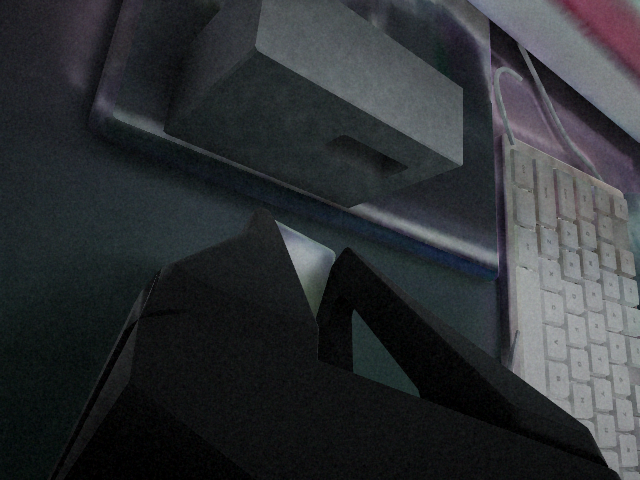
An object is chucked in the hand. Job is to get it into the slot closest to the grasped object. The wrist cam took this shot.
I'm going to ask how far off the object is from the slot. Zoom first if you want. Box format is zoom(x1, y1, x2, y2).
zoom(90, 0, 450, 360)
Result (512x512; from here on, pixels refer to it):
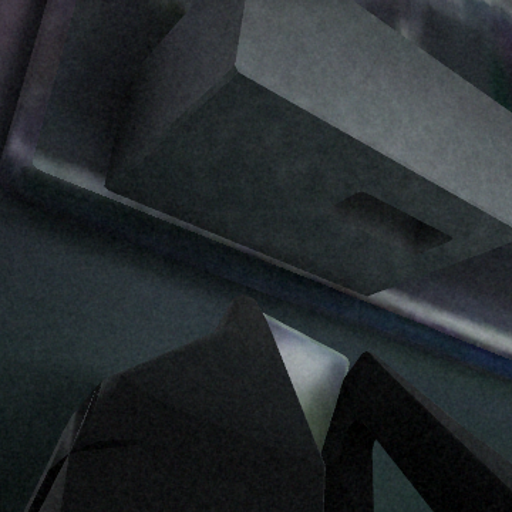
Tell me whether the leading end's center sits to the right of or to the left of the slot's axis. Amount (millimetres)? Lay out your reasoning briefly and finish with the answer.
Leading end at (291, 335), slot at (390, 225)
Gap along the axis ≈ 31.5 mm
Pushed straight in, it lands at (307, 194)
Its miss has a component of 85.0 px to the left
Scale that way ≈ 4.63 px/mm
Offset = 85.0 / 4.63 = 18.4 mm
So: Left, 18.4 mm
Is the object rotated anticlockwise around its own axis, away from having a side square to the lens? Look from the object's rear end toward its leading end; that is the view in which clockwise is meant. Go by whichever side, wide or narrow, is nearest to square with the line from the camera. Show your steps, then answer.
Across its leading end, its midline runs from (238, 308) to (341, 361)
Square to the camera, that would run from (232, 315) to (350, 355)
So it's rolled about 24° clockwise
So: No
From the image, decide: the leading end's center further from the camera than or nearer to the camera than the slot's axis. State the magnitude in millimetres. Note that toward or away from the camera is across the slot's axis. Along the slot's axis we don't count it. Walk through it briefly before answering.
Leading end at (291, 335), slot at (390, 225)
Gap along the axis ≈ 31.5 mm
Pushed straight in, it lands at (307, 194)
Its miss has a component of 23.3 px nearer to the camera
Scale that way ≈ 2.3 px/mm
Offset = 23.3 / 2.3 = 10.1 mm
So: Nearer, 10.1 mm
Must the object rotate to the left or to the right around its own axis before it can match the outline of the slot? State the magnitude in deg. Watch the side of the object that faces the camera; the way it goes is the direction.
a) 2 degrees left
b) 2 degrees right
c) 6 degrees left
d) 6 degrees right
d
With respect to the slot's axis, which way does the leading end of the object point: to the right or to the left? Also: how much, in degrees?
Right, 12 degrees
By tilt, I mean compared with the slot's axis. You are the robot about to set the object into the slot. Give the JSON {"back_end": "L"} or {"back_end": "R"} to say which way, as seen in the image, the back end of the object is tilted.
{"back_end": "L"}
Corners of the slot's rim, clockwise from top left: (322, 211), (361, 190), (455, 238), (415, 255)
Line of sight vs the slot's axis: 62 degrees
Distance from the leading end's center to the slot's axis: 21.0 mm
